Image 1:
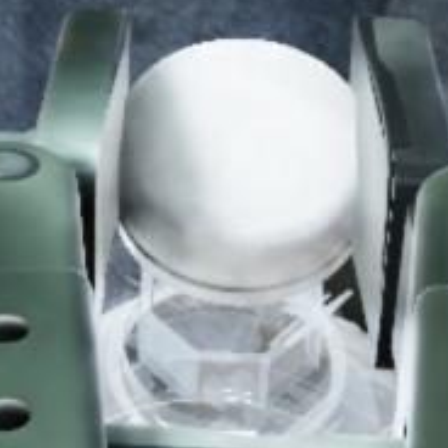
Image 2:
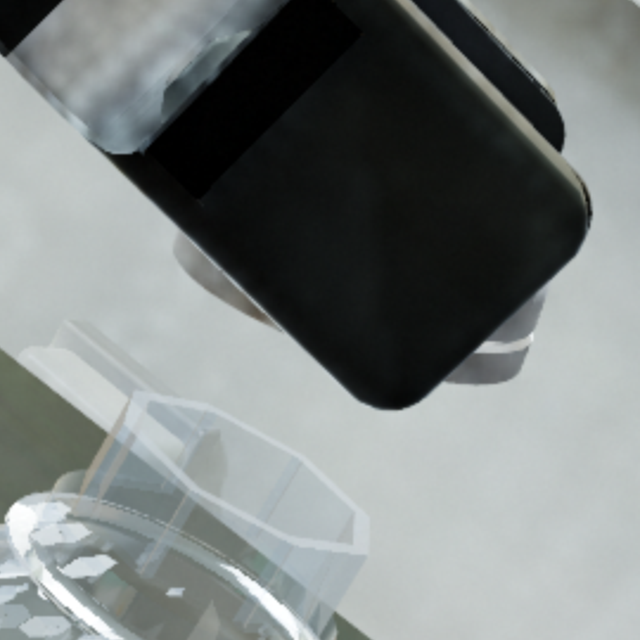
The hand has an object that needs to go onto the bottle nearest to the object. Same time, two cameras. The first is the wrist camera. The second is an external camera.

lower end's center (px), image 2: [347, 307]
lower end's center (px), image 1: [239, 196]

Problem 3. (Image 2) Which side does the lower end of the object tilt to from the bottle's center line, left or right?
right
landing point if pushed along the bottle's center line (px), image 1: [233, 290]
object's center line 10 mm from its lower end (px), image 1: [242, 142]
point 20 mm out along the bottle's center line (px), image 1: [238, 166]
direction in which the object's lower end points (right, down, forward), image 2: [-0.35, 0.89, 0.30]

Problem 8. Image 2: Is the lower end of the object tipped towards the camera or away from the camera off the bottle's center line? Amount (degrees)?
away, 1 deg
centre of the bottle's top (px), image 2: [250, 472]
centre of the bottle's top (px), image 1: [231, 289]
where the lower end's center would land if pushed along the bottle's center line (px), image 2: [249, 472]

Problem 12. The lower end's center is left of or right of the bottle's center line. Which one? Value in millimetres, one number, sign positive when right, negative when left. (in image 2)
0
